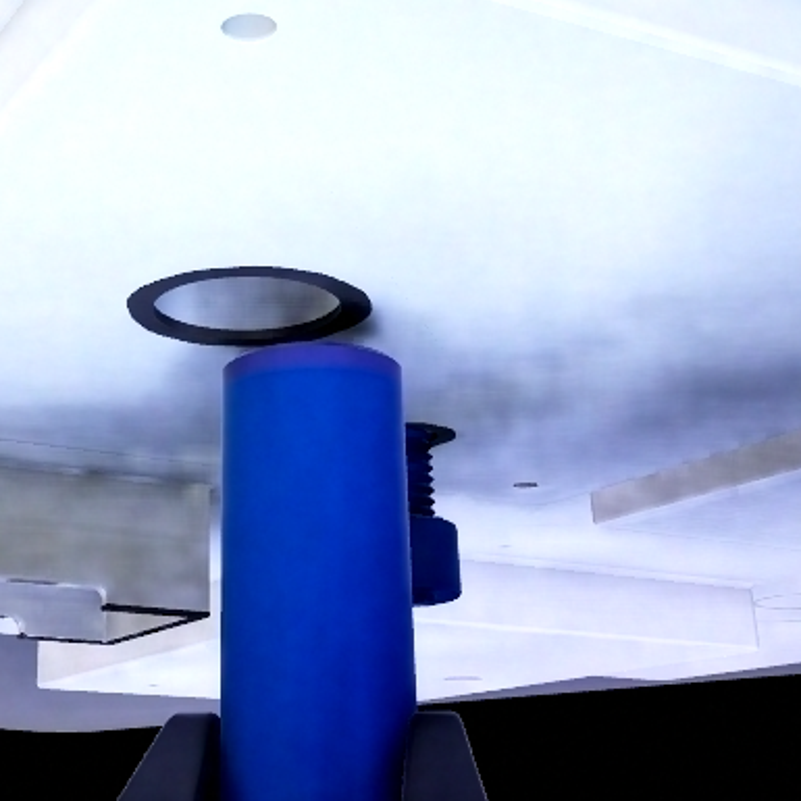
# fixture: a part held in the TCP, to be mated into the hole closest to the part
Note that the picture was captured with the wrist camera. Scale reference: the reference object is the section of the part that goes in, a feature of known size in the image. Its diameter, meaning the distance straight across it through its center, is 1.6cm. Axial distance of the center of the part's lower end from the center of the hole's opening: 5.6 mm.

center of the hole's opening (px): (246, 309)
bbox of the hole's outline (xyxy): [153, 276, 340, 339]
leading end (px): (311, 367)
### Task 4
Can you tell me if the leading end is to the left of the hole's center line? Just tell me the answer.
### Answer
no
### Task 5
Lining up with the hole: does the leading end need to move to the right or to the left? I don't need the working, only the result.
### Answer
left
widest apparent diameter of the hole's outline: 188 px
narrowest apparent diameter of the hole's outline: 62 px
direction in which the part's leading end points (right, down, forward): [0.01, -0.92, 0.40]
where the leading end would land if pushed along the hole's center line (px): (309, 308)
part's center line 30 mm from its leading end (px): (321, 721)
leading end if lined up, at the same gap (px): (247, 368)
